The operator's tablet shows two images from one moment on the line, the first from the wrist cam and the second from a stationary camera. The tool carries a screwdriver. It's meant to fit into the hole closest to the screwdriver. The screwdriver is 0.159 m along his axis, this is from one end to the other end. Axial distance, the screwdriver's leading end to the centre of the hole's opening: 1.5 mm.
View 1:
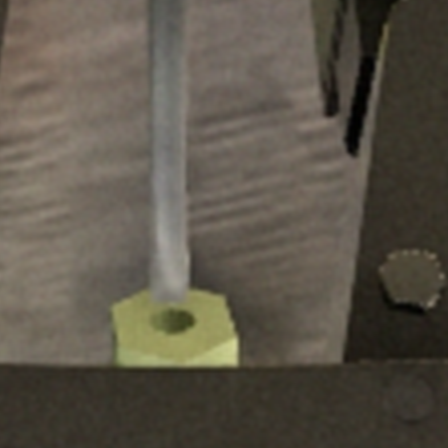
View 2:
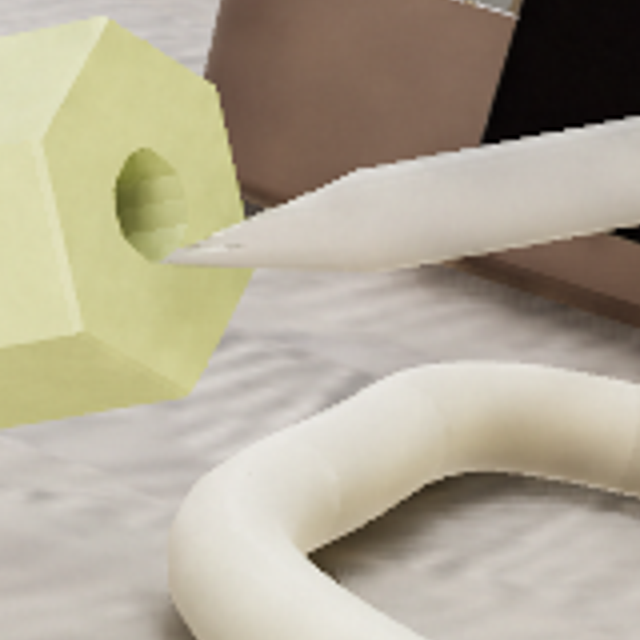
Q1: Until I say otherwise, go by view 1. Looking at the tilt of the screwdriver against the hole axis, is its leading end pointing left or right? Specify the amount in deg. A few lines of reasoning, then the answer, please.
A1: Leading end at [169, 302]
30 mm back along its center line: [167, 142]
If it were straight, that would be at [168, 141]
The difference has a component of 1.0 px left
At about 6.71 px/mm, that's 1.0 / 6.71 = 0.1 mm
Its rear end leans asin(0.1 / 30) = 0° that way
=> 0 degrees
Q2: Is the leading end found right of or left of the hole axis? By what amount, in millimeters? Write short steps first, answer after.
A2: Leading end at [169, 302], hole at [172, 321]
Gap along the axis ≈ 1.5 mm
Pushed straight in, it lands at [169, 309]
Its miss has a component of 3.2 px left
Scale that way ≈ 6.19 px/mm
Offset = 3.2 / 6.19 = 0.5 mm
=> left, 0.5 mm
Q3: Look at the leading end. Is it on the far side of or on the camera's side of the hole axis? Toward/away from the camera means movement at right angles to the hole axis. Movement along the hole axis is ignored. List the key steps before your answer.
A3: View 1: leading end at [169, 302], hole at [172, 321]
View 2: leading end at [185, 256], hole at [151, 205]
Let g be the gap along the axis, d the offset away from view 1's camera, and s the offset to the right in view 1
s ≈ -0.5 mm
In view 1 it looks 3.1 mm out along the axis: 0.78 g + 0.62 d = 3.1
In view 2 it looks 3.2 mm across the axis (down is positive): 1.0 d - 0.08 s = 3.2
Solving: g = 1.5 mm, d = 3.2 mm
=> far side
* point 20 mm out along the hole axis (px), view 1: [172, 217]
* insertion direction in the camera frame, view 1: [-0.08, 0.91, 0.40]
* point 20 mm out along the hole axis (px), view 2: [452, 148]
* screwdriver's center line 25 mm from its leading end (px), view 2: [567, 183]
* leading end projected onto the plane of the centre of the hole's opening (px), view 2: [163, 260]
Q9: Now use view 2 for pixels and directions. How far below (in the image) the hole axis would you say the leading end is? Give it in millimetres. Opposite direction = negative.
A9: 3.2
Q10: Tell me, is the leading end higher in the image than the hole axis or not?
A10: no
